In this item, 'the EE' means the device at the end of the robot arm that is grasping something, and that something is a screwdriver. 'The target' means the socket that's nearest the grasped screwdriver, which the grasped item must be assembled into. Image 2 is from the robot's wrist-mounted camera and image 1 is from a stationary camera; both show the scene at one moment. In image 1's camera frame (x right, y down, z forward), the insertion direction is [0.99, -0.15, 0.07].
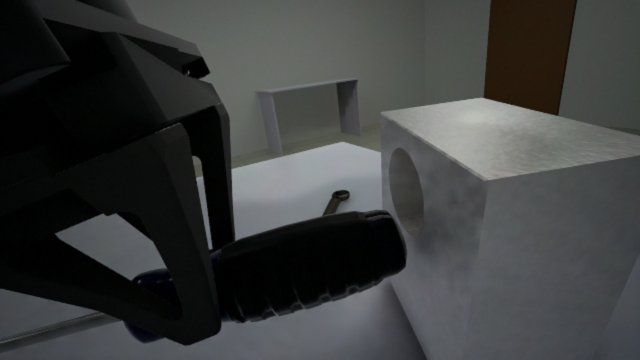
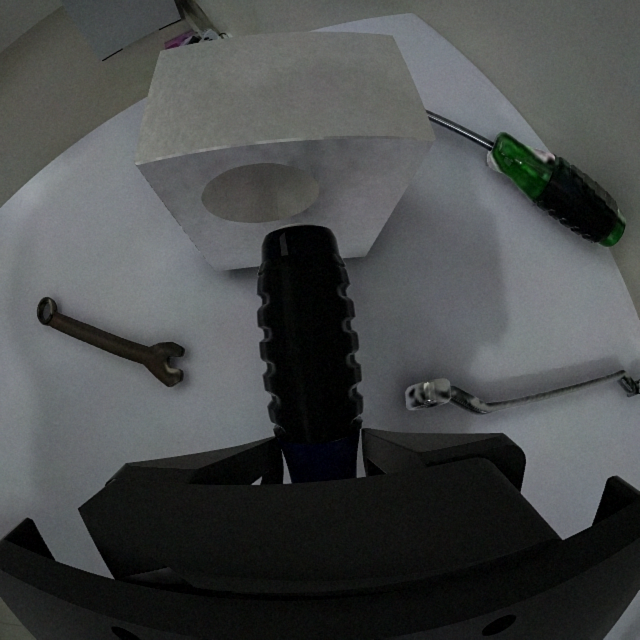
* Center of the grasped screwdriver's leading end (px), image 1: (400, 237)
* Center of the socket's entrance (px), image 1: (404, 191)
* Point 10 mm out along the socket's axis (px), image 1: (382, 195)
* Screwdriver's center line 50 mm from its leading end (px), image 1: (287, 268)
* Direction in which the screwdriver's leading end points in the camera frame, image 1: [0.97, -0.26, 0.01]
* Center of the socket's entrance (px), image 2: (260, 197)
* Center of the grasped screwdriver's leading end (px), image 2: (297, 228)
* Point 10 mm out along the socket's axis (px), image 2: (262, 224)
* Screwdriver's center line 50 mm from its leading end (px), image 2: (311, 366)
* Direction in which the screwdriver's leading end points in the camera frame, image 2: [-0.10, -0.99, 0.02]
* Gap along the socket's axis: 6 mm
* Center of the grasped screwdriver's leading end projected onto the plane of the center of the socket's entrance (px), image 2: (296, 213)
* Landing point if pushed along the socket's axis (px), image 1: (414, 234)

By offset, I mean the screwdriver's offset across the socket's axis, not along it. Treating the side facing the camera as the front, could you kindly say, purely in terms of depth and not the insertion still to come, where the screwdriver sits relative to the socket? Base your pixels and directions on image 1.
In front of it

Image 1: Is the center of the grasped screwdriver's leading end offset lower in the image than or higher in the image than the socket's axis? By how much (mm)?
Lower, 19 mm

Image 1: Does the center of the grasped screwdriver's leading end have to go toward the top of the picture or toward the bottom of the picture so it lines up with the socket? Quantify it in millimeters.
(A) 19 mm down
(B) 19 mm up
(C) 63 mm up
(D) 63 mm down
B

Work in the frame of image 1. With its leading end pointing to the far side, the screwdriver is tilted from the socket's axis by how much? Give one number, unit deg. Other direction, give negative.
-4

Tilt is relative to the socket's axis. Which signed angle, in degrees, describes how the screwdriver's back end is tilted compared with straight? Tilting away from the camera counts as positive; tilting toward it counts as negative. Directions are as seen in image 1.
+4°

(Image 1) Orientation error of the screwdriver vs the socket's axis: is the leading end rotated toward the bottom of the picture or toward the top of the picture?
Up

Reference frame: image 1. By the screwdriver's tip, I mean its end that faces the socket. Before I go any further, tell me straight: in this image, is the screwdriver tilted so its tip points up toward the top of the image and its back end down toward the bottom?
Yes

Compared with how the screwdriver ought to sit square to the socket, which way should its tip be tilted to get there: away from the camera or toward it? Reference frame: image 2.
Away from the camera

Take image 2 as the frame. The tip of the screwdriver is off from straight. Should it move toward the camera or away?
away
